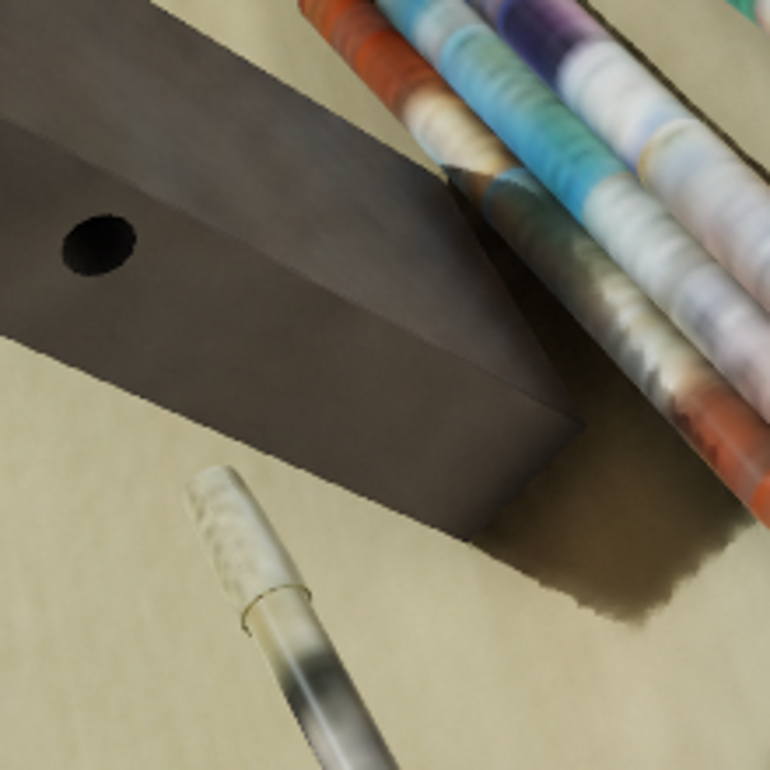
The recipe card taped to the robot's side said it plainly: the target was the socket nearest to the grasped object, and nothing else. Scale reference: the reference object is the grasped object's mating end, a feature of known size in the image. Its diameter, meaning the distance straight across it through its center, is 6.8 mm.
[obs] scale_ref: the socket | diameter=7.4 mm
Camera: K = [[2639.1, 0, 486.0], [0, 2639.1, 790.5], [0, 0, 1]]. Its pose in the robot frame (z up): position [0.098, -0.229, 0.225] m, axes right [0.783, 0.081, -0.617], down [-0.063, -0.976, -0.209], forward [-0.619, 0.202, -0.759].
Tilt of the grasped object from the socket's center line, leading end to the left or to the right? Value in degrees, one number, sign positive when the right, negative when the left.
-2.1
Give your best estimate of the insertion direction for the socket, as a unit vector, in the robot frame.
[-0.58, 0.81, 0.00]
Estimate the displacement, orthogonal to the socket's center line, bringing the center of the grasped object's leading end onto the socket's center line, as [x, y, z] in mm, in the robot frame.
[1.1, 0.8, 1.7]
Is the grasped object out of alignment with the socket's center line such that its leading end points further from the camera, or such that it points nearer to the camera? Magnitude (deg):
Nearer, 3.2 deg
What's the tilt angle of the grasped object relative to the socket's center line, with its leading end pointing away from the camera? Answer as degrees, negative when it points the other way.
-3.2
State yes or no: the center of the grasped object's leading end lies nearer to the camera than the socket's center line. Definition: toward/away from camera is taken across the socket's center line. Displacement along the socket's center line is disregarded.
No
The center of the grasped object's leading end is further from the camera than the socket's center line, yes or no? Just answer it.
Yes
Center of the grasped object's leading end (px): [209, 483]
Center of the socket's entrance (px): [99, 245]
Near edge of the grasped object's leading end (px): [200, 465]
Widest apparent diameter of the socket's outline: 78 px
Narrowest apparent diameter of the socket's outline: 57 px
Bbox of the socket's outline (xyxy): [61, 214, 136, 276]
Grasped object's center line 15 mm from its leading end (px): [275, 608]
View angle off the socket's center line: 44.3 deg
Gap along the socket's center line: 0.030 m
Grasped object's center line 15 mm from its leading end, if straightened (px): [267, 605]
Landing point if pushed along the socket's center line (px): [102, 261]
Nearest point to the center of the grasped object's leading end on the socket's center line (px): [205, 468]
